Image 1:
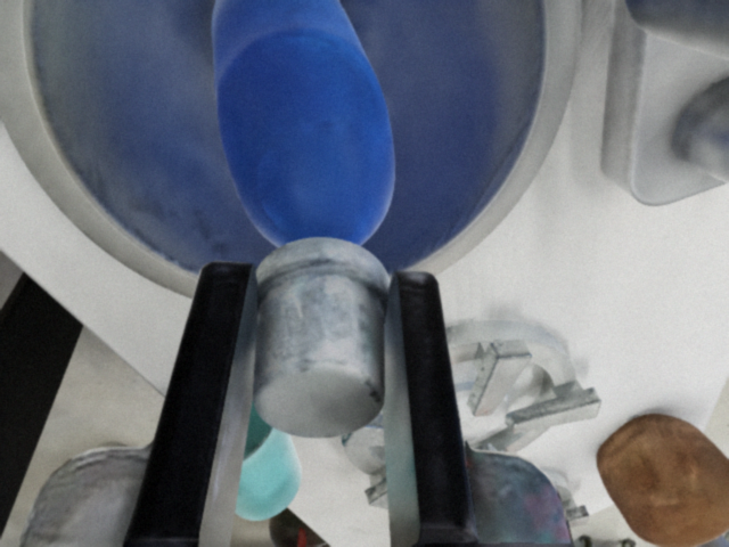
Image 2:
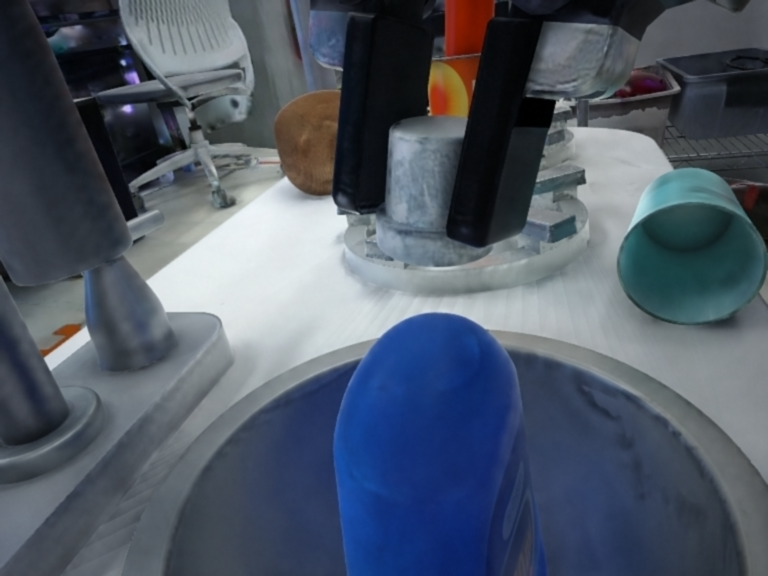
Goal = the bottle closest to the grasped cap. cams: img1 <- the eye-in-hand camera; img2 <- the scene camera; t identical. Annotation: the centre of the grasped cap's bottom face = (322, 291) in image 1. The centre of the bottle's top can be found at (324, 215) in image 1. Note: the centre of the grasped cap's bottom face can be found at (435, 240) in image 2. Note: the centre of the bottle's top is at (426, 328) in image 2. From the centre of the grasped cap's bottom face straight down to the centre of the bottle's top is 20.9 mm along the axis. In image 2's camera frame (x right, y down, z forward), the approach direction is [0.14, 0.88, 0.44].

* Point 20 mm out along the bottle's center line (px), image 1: (338, 273)
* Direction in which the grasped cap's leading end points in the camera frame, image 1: [-0.05, -0.65, 0.76]
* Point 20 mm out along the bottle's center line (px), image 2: (416, 248)
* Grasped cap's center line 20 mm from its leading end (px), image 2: (438, 148)
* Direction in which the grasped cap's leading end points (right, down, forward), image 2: [0.02, 0.86, 0.50]
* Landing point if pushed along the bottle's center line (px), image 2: (444, 323)
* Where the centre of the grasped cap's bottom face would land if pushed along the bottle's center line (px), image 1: (310, 228)
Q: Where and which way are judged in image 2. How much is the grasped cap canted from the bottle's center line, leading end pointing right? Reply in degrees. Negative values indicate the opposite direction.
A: -7
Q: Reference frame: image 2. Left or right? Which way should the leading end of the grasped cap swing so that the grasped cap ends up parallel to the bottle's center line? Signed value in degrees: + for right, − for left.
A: 7
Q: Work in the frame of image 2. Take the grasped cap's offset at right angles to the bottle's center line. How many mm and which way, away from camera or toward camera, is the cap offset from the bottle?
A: 1.1 mm away from the camera.
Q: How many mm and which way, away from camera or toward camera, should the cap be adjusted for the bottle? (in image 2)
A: 1.1 mm toward the camera.
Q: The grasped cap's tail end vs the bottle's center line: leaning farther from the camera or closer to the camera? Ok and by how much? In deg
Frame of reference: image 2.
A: Closer, 3°
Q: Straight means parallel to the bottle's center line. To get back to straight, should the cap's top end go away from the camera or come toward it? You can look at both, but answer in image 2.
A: Away
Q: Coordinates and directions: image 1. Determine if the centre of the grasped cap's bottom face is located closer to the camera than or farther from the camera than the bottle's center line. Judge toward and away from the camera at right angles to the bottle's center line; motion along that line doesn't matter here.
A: Farther
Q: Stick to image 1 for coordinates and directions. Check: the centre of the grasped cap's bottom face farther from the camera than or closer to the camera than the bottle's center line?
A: Farther
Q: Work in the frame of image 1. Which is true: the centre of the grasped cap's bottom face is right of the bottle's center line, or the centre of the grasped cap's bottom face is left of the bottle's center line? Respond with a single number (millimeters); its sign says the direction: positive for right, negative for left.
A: -3.5
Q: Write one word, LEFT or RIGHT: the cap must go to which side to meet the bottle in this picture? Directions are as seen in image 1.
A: RIGHT
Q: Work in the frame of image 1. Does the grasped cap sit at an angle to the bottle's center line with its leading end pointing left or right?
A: Right
